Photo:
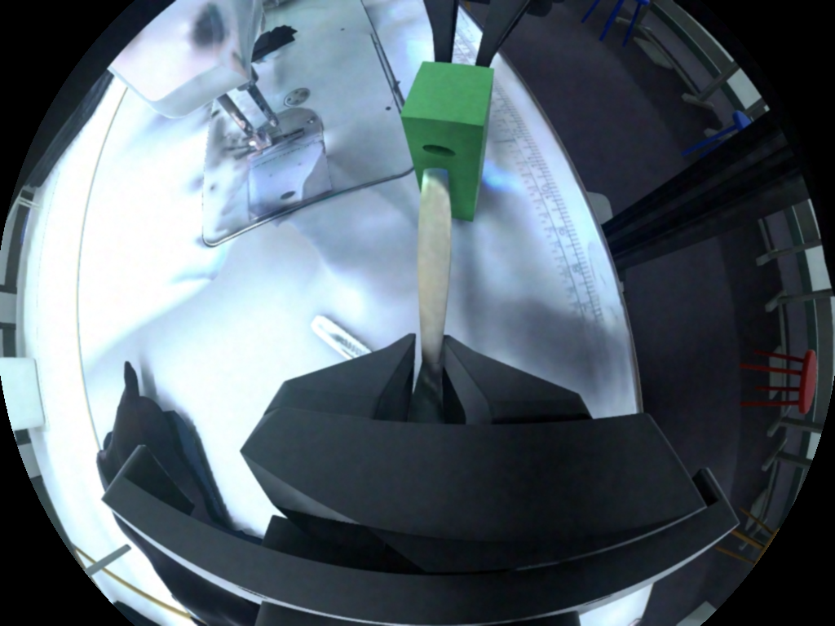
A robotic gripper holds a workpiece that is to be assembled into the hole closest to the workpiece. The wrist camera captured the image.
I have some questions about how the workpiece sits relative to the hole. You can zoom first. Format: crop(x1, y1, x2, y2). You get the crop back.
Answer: crop(360, 130, 530, 300)
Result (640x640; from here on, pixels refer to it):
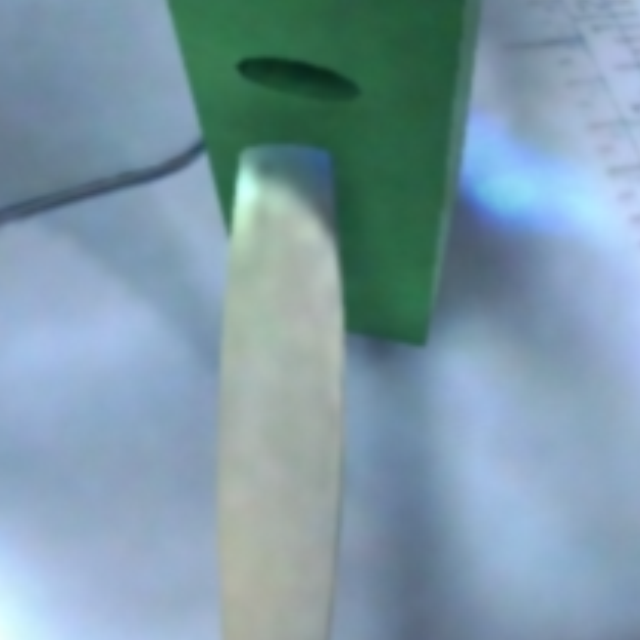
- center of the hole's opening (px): (298, 79)
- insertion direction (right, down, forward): [0.24, -0.97, 0.07]
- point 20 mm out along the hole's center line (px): (256, 232)
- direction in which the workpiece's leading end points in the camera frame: [0.03, -1.00, 0.07]
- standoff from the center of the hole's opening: 5.3 mm
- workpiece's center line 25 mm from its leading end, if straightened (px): (233, 351)
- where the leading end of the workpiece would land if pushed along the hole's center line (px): (296, 116)

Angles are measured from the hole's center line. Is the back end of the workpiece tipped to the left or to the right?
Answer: right

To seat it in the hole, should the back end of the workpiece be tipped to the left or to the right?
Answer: left

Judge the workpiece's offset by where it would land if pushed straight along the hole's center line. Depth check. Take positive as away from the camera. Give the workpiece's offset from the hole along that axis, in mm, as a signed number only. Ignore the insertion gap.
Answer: +7.3

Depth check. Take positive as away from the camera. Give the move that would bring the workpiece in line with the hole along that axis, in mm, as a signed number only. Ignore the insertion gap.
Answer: -7.3

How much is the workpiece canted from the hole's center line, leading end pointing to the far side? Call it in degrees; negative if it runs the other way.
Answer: 1
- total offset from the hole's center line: 7.4 mm
